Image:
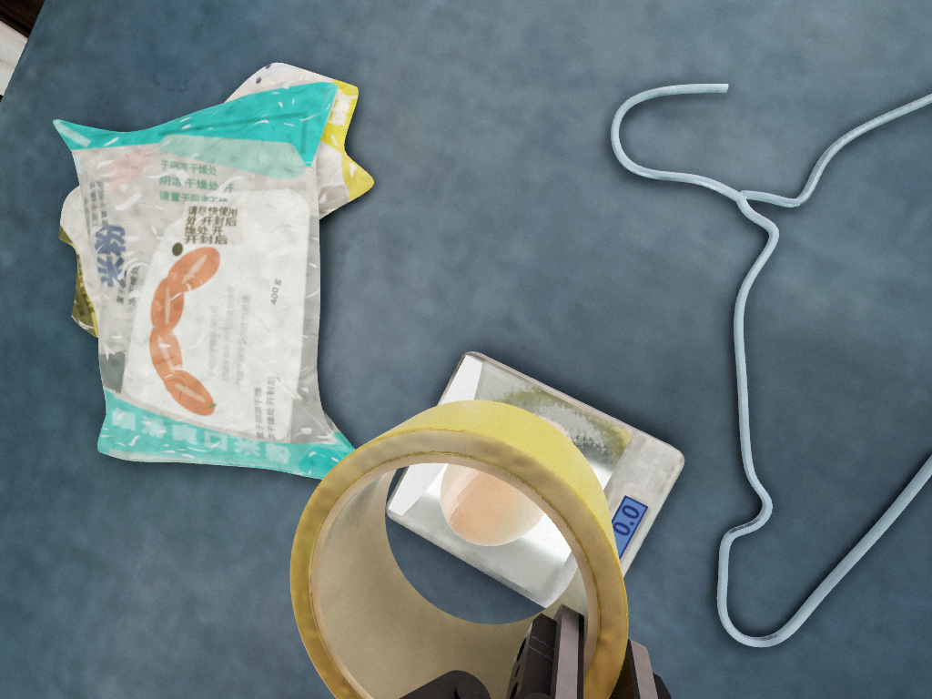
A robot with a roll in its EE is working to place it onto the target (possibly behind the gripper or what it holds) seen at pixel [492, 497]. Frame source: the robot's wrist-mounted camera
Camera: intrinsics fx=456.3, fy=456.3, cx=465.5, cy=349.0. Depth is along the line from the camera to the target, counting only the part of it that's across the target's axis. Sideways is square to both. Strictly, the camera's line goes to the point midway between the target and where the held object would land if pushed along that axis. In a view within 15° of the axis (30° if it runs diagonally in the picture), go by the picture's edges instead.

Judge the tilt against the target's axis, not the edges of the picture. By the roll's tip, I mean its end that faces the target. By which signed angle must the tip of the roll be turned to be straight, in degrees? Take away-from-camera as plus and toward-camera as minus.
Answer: +6°

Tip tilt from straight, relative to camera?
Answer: 6° toward the camera.

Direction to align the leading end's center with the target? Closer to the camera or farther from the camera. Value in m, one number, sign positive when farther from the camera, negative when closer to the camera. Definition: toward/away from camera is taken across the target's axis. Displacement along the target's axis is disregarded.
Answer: -0.0092

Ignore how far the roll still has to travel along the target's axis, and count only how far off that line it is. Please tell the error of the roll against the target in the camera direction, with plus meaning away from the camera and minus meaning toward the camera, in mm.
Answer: +9.2 mm

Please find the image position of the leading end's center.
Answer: [479, 525]

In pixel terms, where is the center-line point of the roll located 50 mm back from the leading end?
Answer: [446, 596]

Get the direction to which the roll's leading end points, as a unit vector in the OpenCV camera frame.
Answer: [0.22, -0.05, 0.97]

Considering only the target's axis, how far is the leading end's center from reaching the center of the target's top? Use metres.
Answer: 0.0105 m

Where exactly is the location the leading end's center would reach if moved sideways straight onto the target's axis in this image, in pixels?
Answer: [489, 505]

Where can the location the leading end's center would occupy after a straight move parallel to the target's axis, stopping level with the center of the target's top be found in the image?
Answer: [483, 517]
